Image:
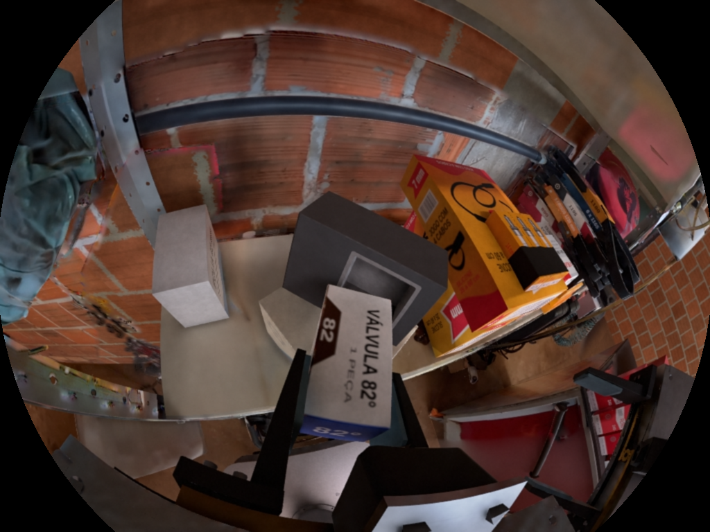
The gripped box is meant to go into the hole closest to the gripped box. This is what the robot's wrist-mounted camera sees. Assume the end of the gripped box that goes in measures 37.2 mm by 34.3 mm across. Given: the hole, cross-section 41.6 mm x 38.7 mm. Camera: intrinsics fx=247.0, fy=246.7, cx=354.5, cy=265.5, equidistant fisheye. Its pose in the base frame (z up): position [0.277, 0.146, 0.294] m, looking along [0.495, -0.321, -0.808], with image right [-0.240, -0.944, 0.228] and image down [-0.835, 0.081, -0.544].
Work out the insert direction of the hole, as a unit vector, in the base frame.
[0.76, -0.59, -0.27]

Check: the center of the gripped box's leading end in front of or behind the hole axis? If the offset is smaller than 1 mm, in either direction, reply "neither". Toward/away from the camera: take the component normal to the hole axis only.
Behind

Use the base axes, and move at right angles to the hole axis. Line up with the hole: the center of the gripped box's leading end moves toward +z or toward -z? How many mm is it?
4.6 mm +z

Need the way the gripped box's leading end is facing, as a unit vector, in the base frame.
[0.89, -0.38, -0.27]

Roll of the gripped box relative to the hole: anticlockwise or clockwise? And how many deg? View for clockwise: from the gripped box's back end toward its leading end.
5 degrees anticlockwise

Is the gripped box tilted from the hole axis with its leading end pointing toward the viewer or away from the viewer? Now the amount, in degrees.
0 degrees

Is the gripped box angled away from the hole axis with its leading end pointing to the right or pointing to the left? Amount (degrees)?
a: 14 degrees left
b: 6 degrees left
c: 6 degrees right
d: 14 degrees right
a

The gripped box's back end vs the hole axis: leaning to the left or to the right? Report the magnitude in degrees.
14 degrees right

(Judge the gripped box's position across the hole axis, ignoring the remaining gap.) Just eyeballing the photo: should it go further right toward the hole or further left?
It should go further right.

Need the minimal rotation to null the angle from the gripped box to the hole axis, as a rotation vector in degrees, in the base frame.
[-3, 2, -14]
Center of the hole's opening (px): [374, 294]
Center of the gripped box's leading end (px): [353, 311]
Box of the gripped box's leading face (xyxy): [318, 283, 394, 333]
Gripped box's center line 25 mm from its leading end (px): [349, 347]
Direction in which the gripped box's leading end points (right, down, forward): [0.08, -0.63, 0.78]
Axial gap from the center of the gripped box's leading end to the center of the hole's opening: 16.0 mm
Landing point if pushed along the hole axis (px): [361, 294]
